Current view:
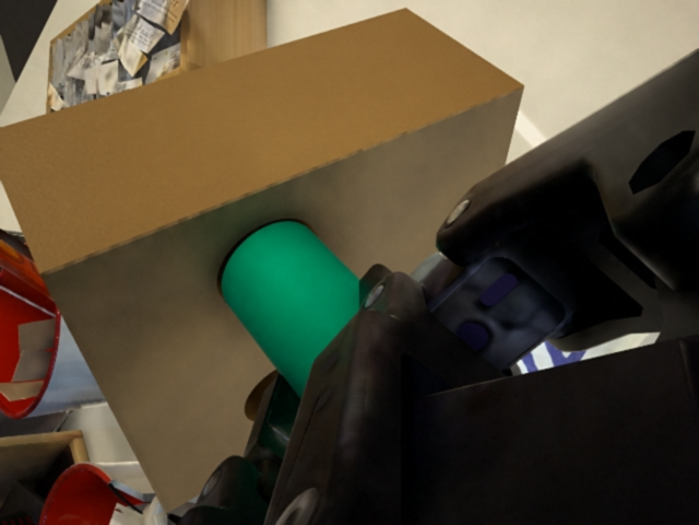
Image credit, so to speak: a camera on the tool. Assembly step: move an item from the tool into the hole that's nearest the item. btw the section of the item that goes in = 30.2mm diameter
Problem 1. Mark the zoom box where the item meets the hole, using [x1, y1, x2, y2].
[150, 180, 350, 380]
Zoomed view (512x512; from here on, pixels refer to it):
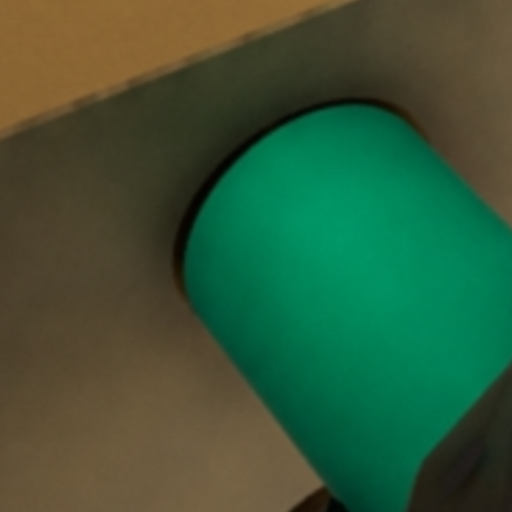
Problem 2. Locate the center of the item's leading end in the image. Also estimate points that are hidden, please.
[308, 224]
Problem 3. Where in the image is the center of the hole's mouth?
[308, 218]
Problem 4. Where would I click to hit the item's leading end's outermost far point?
[360, 293]
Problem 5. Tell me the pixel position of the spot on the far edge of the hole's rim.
[360, 287]
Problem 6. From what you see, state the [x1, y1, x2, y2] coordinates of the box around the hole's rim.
[172, 97, 433, 329]
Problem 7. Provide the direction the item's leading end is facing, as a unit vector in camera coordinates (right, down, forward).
[-0.59, -0.56, 0.58]
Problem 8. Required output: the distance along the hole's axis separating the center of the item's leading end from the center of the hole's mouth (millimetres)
2 mm
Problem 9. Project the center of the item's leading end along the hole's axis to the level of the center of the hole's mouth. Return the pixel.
[297, 210]
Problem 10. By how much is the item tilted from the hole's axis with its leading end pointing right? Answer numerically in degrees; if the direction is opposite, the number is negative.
-4
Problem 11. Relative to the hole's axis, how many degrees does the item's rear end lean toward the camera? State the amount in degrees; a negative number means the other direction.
2
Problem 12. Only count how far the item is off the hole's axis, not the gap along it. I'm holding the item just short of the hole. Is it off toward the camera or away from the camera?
It's off toward the camera.
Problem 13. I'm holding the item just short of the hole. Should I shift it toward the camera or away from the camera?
I should shift it away from the camera.
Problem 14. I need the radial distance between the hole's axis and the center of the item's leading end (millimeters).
2 mm
